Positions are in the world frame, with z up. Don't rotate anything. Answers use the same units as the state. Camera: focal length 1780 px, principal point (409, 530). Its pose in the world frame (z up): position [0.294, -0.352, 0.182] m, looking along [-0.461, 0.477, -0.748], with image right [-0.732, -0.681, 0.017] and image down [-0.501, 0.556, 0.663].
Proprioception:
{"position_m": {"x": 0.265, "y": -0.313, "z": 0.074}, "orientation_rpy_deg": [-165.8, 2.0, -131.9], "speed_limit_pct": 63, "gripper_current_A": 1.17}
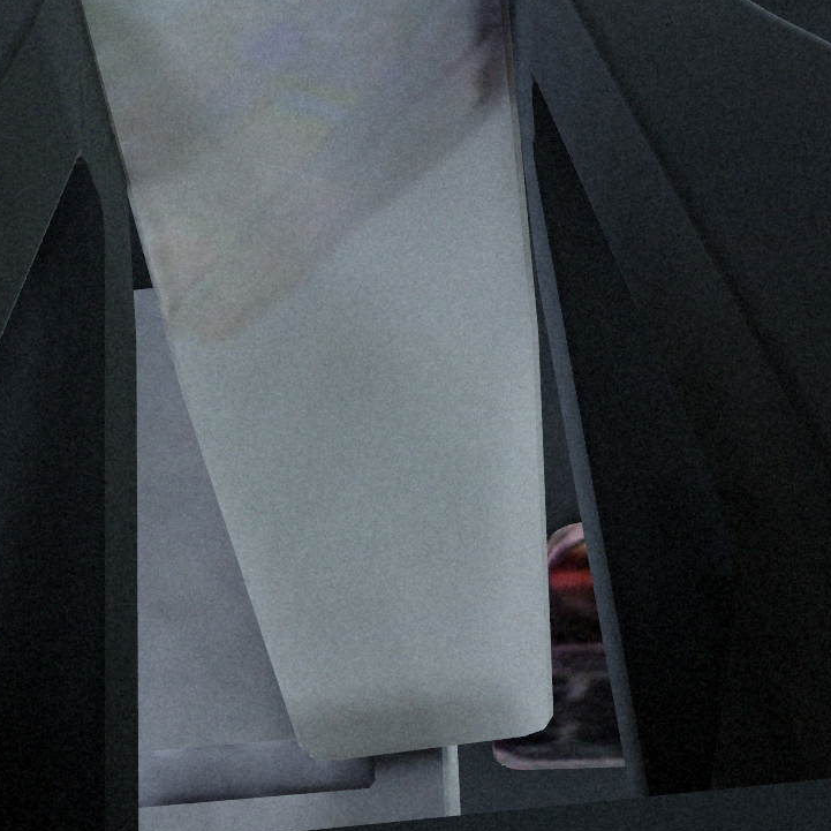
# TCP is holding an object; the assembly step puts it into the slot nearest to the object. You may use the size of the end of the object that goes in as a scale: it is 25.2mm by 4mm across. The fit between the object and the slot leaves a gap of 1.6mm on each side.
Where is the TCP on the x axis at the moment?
0.265
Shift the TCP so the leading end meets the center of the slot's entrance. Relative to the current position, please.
{"x": 0.011, "y": 0.015, "z": 0.001}
